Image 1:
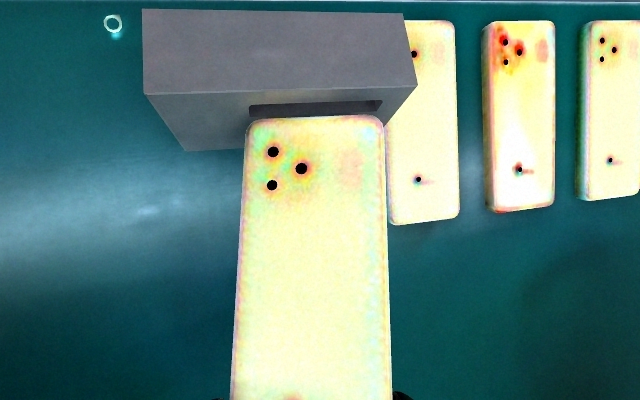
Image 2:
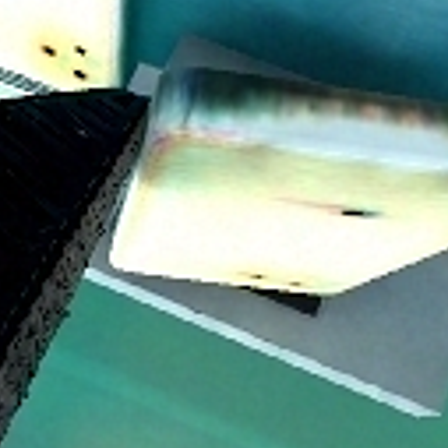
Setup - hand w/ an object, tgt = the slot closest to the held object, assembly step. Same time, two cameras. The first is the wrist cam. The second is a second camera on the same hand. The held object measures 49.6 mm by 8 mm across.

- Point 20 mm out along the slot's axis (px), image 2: [218, 241]

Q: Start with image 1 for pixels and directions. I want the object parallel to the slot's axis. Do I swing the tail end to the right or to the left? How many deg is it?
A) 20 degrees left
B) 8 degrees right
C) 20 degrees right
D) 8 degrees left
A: B

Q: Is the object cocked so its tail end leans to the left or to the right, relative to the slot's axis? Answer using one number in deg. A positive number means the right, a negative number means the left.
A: -8

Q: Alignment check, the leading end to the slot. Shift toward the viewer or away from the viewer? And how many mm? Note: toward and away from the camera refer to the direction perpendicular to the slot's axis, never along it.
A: Away, 2.3 mm
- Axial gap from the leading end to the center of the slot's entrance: 5.5 mm
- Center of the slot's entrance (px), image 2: [219, 256]
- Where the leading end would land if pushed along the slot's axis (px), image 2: [225, 268]

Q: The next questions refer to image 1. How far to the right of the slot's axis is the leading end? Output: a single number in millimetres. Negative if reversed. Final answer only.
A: -1.8

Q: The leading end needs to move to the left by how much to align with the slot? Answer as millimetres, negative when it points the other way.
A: -1.8
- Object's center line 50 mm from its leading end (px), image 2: [266, 229]
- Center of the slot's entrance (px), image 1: [317, 108]

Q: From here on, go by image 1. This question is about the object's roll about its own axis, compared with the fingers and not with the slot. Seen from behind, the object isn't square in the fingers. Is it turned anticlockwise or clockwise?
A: anticlockwise

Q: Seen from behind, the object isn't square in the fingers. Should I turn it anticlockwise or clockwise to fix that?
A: clockwise
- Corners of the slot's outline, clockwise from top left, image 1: [248, 104], [384, 99], [376, 111], [249, 117]
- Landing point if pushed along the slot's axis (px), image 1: [312, 106]
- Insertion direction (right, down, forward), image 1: [-0.13, -0.97, 0.20]
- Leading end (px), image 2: [225, 264]
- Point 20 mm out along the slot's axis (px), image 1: [324, 158]
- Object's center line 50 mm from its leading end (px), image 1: [312, 259]
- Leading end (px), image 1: [314, 119]

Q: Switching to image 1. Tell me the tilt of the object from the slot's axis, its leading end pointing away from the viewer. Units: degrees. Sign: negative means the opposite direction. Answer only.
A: 0

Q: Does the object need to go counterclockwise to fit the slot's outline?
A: No
